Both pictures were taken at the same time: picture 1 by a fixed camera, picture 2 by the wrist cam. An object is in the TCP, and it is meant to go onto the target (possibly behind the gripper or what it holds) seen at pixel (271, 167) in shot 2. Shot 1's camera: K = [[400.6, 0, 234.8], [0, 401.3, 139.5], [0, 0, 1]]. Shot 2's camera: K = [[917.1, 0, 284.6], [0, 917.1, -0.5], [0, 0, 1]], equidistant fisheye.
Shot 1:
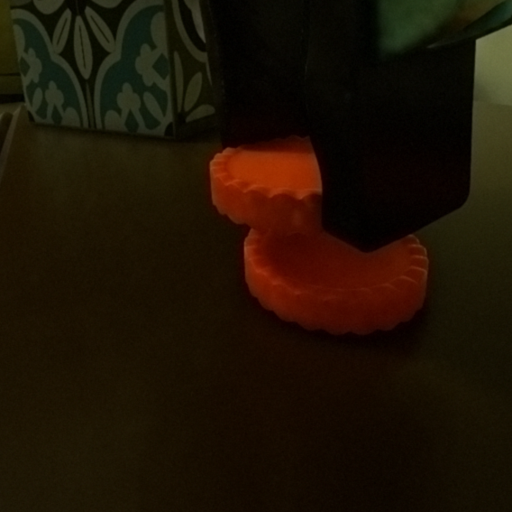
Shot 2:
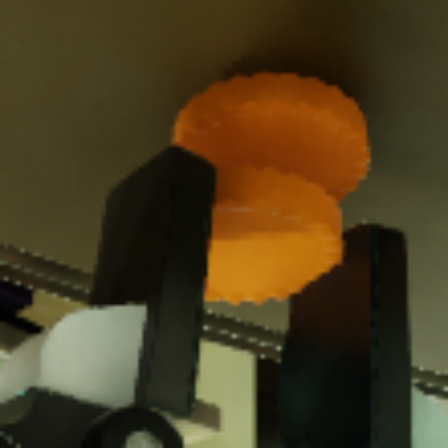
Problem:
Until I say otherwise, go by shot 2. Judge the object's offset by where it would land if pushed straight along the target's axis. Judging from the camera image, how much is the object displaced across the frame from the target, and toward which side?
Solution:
5 mm toward the left
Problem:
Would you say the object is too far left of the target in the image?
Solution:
Yes
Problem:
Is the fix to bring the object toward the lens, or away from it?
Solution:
Toward the lens, 2 mm.
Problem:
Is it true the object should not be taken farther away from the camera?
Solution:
Yes
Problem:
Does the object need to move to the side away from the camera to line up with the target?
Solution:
No
